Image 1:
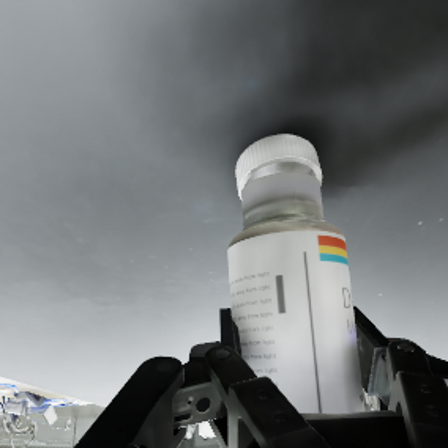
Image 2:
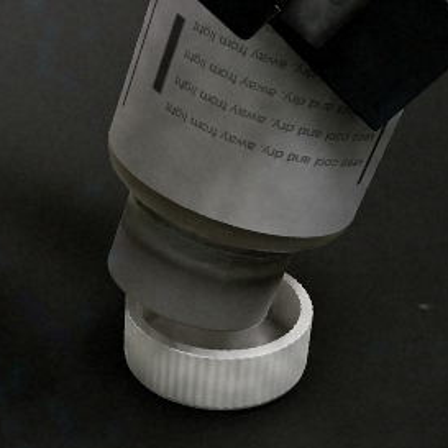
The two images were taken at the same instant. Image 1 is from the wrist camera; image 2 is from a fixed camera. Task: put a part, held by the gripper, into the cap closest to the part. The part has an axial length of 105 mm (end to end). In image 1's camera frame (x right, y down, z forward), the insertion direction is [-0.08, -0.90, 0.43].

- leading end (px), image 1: (280, 190)
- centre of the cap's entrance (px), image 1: (279, 188)
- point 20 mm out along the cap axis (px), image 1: (286, 222)
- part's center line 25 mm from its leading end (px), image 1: (284, 244)
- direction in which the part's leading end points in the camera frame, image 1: [-0.06, -0.98, 0.16]
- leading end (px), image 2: (188, 282)
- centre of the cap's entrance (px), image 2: (218, 301)
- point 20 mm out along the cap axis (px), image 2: (224, 221)
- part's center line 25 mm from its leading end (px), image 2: (228, 177)
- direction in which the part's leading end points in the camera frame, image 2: [-0.25, 0.81, 0.53]
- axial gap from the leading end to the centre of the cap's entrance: 7.6 mm
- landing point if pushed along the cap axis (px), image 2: (186, 312)
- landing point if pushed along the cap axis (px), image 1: (277, 176)
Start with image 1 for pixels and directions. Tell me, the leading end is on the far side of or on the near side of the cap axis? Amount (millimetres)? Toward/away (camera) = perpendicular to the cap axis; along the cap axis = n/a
8.1 mm to the near side
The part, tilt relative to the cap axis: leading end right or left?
right
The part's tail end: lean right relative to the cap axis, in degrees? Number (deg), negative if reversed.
-5
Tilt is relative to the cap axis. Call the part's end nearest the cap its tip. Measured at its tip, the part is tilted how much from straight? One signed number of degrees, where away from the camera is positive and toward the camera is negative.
-15°
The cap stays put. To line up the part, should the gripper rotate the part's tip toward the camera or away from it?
Rotate the tip 15° away from the camera.
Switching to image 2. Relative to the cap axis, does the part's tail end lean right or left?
right
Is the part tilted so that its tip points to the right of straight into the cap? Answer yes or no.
no
